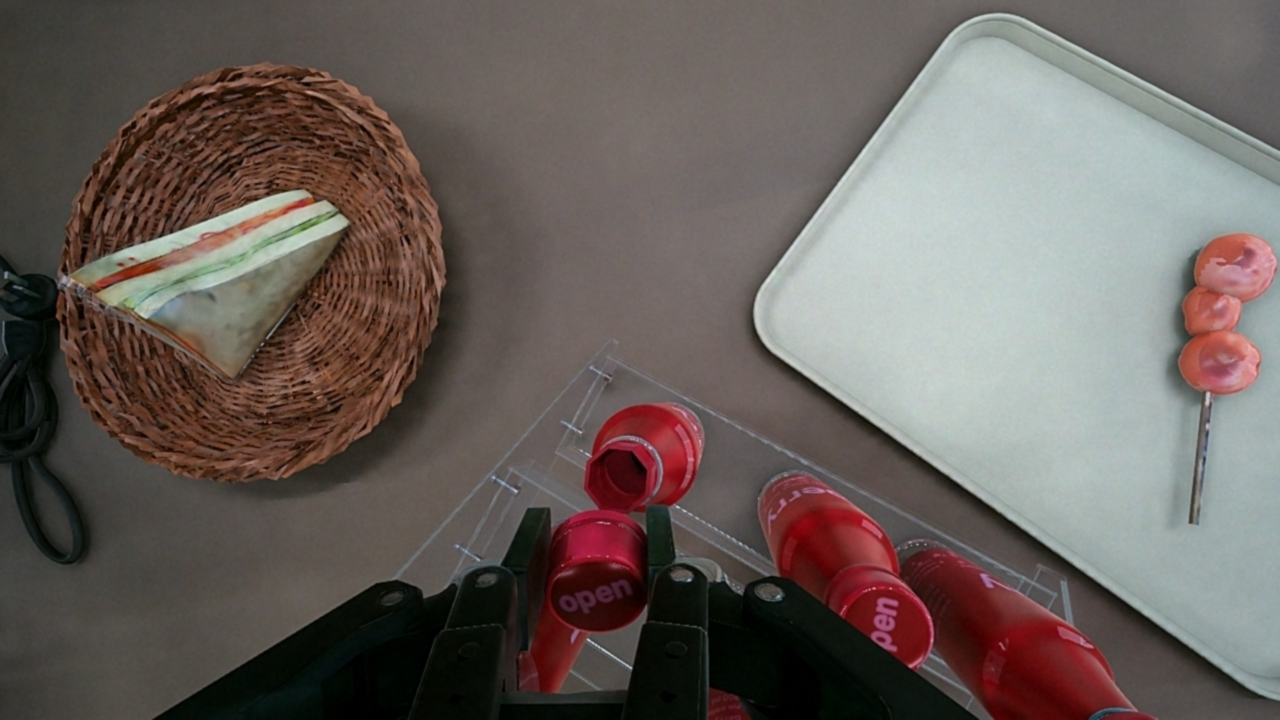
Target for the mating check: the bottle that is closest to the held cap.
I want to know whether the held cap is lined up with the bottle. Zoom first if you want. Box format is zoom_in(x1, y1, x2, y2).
zoom_in(440, 400, 730, 690)
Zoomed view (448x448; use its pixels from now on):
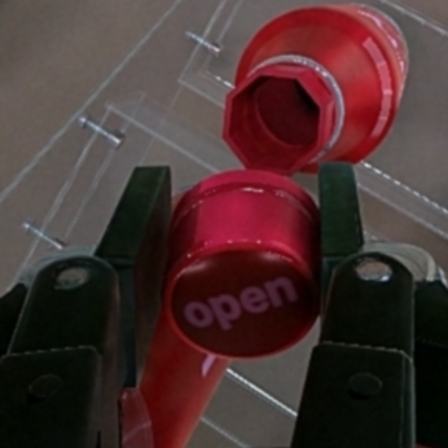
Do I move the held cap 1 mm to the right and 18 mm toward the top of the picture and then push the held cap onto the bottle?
No. Tilt the held cap's back end 9° to the left and 27° toward the top of the picture, pivoting on its leading end. Then make that move, and push it straight on.
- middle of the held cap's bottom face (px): (247, 231)
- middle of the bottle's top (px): (273, 121)
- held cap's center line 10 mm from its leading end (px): (244, 271)
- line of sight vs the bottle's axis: 14°
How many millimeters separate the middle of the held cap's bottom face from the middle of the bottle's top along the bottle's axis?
Hard to tell when looking along the axis: roughly 14 to 32 mm. A look from the side would settle it.
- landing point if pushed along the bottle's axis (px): (268, 205)
